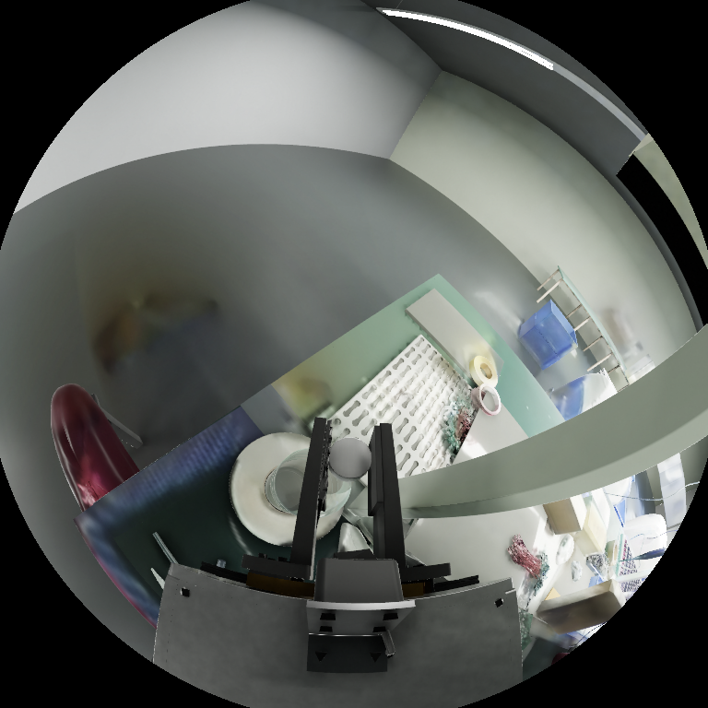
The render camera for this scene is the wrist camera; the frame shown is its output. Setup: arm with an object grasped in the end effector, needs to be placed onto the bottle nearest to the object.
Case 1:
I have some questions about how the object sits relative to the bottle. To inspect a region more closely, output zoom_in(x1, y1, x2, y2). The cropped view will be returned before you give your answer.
zoom_in(300, 420, 400, 520)
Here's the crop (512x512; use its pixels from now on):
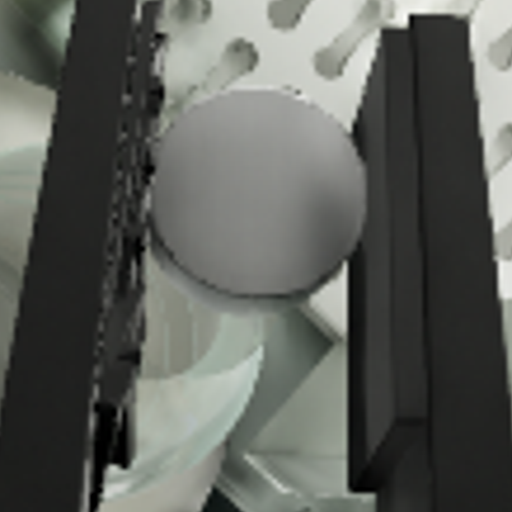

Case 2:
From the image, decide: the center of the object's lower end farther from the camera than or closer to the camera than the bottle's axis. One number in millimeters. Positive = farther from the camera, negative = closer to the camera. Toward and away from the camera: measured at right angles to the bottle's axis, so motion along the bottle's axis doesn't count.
7

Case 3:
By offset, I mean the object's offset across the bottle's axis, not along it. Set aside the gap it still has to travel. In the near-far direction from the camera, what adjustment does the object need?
Move it nearer the camera.

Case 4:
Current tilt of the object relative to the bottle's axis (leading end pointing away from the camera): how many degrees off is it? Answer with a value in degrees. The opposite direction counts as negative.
14

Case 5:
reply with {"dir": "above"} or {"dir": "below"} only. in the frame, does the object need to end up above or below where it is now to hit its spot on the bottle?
{"dir": "below"}

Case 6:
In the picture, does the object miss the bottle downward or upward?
It misses upward in the picture.

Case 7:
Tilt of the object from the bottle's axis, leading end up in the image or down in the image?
down

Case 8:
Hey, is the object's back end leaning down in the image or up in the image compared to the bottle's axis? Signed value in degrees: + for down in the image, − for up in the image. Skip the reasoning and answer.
-9

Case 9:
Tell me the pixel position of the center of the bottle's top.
x=195, y=289

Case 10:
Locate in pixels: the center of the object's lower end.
x=247, y=216

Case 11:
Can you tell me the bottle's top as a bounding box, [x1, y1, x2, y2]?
[108, 202, 279, 377]

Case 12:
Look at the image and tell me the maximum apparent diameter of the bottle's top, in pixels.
179 px

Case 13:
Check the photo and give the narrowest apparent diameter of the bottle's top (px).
168 px

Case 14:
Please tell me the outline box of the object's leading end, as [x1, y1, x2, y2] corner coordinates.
[142, 118, 350, 318]

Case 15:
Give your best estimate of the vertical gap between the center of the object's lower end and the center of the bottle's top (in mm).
7 mm

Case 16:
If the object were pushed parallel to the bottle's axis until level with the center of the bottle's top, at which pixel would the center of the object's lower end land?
x=226, y=225
